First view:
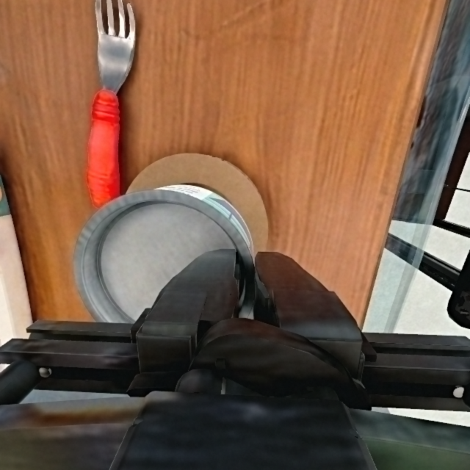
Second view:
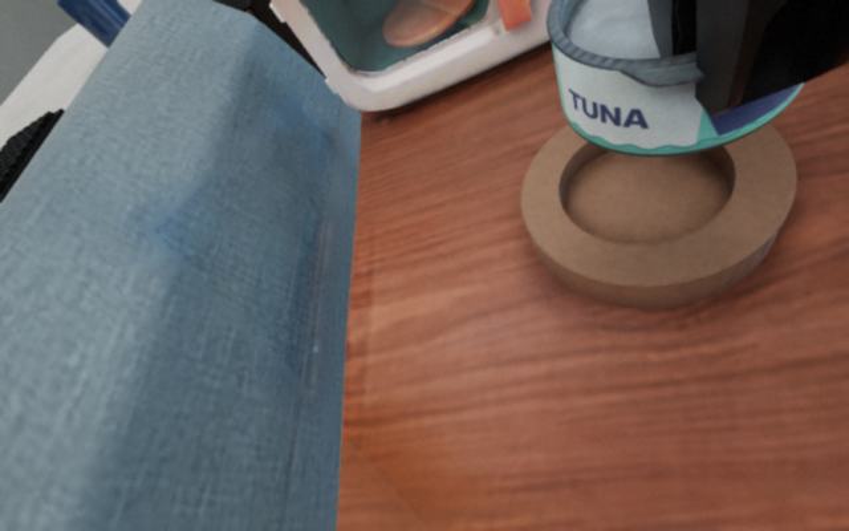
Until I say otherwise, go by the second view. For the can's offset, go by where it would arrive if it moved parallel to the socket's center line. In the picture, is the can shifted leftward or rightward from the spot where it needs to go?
It's shifted rightward.

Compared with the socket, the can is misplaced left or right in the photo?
Right

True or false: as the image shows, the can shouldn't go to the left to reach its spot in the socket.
False

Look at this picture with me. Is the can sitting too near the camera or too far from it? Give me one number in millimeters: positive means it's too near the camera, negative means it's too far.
+7.0 mm
